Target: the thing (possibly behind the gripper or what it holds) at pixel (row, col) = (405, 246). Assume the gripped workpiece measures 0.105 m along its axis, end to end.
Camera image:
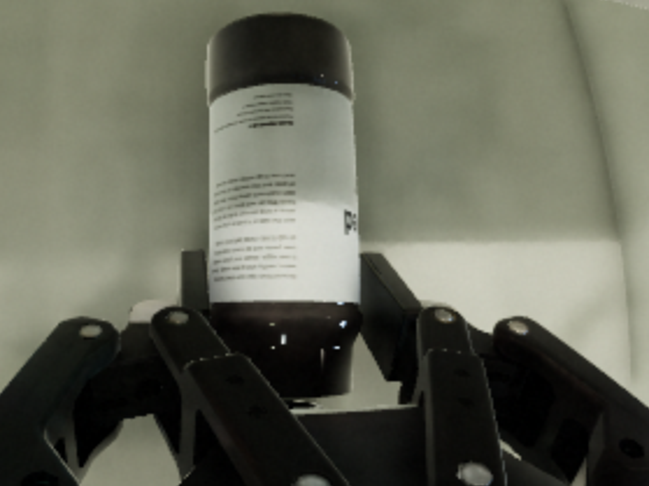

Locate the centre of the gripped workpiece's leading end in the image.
(283, 390)
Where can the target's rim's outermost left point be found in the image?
(176, 404)
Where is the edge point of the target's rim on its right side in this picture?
(316, 405)
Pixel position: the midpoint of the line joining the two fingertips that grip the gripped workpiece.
(278, 276)
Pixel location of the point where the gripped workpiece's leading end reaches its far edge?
(281, 384)
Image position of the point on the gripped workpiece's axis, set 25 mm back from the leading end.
(284, 302)
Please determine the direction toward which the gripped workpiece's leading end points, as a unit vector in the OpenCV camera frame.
[-0.02, 0.99, -0.12]
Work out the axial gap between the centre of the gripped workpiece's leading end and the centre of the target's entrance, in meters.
0.0048
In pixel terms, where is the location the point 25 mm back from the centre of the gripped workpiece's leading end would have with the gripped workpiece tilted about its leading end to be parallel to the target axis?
(283, 302)
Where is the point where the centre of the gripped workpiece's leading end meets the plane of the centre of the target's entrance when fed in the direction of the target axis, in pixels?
(282, 407)
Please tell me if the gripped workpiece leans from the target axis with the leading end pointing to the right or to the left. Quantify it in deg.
1° left
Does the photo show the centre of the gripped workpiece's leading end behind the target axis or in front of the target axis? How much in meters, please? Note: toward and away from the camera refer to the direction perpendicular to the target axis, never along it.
Hard to tell from this view: probably between 0.0230 m in front and 0.0020 m behind. I'd look again from closer, or from another side.
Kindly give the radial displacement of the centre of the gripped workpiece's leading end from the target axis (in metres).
0.0109
